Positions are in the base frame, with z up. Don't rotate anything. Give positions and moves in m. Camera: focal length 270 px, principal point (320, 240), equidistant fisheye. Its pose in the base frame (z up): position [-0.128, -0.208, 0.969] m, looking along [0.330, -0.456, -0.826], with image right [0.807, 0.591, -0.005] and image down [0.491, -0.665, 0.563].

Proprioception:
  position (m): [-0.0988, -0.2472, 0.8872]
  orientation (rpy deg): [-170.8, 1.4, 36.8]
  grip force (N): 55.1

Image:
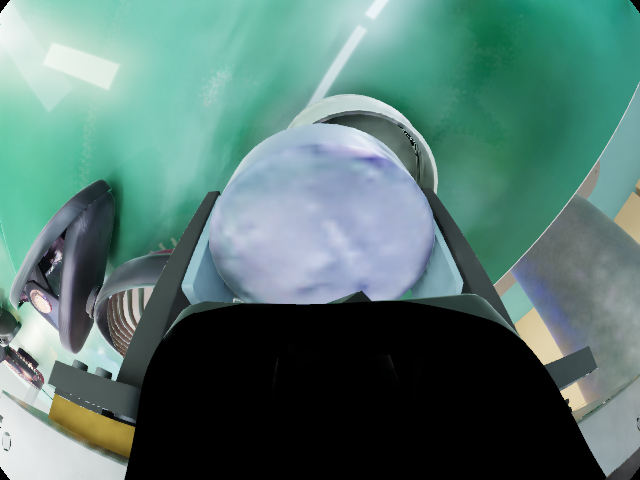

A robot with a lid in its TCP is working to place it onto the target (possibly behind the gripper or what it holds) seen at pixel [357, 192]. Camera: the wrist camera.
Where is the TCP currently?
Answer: [-0.0988, -0.2472, 0.8872]
